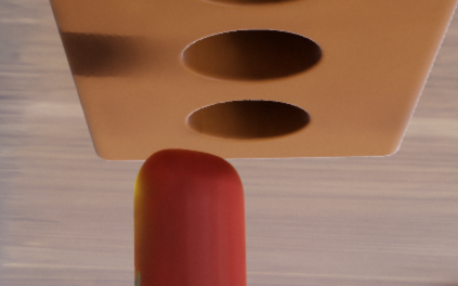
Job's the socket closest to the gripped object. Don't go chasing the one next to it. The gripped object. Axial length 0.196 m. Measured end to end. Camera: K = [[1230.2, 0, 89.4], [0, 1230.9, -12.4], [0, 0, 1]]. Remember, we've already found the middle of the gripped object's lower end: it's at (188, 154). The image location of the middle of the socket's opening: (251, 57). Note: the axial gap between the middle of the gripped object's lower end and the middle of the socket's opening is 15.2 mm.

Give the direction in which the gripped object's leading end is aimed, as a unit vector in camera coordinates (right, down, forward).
[0.10, -0.89, 0.44]

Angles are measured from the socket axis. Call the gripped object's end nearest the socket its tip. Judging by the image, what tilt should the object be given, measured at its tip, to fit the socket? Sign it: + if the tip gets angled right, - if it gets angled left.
-5°

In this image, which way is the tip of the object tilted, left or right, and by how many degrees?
Right, 5 degrees

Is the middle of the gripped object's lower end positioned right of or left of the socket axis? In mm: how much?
Left, 9.3 mm

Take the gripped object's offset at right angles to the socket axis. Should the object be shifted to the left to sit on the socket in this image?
No

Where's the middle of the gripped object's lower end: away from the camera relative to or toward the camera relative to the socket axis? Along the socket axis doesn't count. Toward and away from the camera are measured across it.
Toward

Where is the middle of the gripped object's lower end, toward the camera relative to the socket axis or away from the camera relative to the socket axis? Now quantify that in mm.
Toward, 2.2 mm
